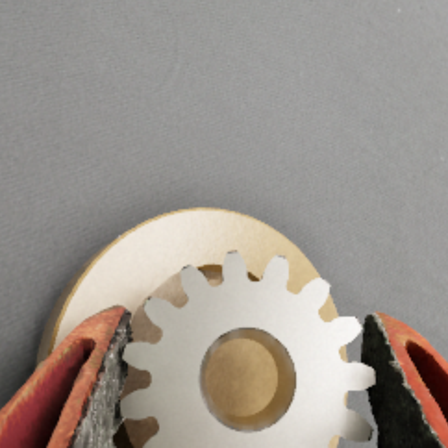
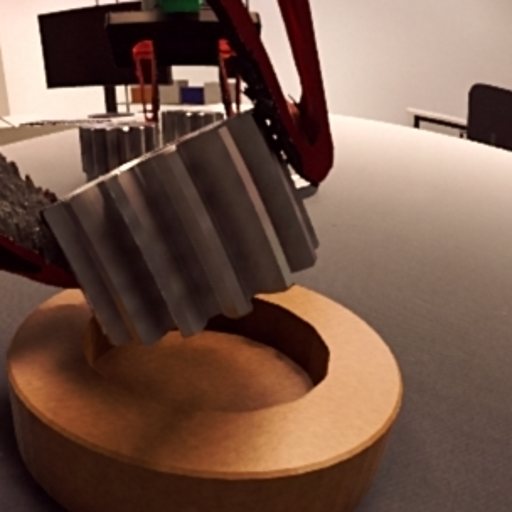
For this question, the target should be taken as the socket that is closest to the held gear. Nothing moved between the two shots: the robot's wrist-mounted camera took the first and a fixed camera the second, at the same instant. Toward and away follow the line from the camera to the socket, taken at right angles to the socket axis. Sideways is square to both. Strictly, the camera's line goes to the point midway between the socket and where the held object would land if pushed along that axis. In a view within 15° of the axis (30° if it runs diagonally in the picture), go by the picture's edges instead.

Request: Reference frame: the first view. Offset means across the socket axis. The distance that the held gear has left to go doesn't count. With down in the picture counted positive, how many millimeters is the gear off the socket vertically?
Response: 0.8 mm

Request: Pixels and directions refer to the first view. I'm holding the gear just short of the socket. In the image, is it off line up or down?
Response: down

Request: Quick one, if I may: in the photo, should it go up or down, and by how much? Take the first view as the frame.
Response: Up, 0.8 mm

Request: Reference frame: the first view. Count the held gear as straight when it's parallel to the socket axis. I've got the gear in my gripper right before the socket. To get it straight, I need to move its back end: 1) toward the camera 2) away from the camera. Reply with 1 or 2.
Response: 2

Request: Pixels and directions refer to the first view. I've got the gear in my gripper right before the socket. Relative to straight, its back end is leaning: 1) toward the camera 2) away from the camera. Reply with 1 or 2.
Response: 1
